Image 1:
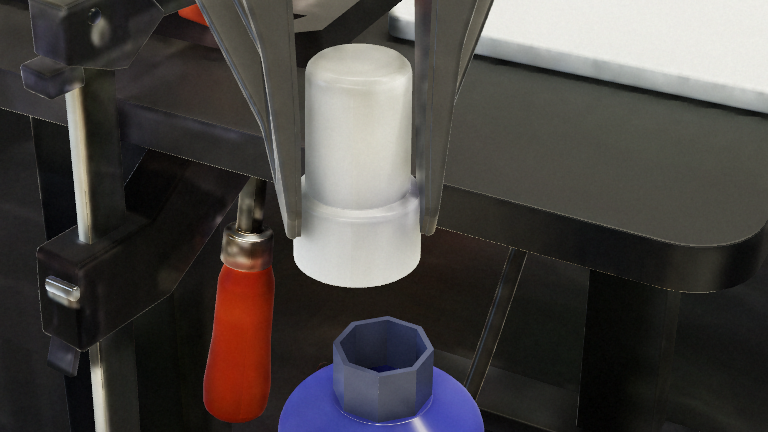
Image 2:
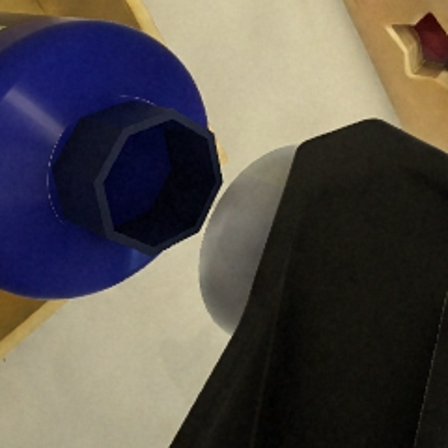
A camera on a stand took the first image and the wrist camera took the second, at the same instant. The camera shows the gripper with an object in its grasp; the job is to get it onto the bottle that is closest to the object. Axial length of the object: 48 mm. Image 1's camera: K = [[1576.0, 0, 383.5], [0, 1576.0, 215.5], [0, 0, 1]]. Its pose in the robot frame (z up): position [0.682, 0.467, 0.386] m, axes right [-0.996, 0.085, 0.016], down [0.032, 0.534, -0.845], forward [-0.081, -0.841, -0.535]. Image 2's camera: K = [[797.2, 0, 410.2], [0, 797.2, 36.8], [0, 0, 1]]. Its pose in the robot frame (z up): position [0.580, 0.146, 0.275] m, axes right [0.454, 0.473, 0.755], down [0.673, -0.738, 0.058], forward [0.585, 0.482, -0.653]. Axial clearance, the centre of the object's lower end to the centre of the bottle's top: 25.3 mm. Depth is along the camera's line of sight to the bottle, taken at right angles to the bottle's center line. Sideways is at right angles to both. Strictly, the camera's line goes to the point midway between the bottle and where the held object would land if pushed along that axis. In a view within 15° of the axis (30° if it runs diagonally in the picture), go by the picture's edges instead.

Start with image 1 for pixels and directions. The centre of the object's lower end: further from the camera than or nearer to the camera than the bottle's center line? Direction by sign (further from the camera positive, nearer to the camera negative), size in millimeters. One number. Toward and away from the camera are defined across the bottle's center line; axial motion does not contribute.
0.1
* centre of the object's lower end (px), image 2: [284, 241]
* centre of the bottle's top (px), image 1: [383, 345]
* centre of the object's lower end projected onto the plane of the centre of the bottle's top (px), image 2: [185, 207]
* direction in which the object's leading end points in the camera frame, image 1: [-0.01, 0.88, 0.48]
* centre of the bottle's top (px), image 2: [163, 182]
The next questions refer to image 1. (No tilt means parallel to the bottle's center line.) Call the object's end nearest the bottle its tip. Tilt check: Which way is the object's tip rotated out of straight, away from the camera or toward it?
The tip is rotated 4° toward the camera.
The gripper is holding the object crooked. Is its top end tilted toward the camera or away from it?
away
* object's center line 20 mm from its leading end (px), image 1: [357, 177]
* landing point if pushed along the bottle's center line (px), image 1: [356, 344]
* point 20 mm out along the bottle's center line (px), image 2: [239, 207]
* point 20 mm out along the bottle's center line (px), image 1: [384, 275]
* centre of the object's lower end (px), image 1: [357, 255]
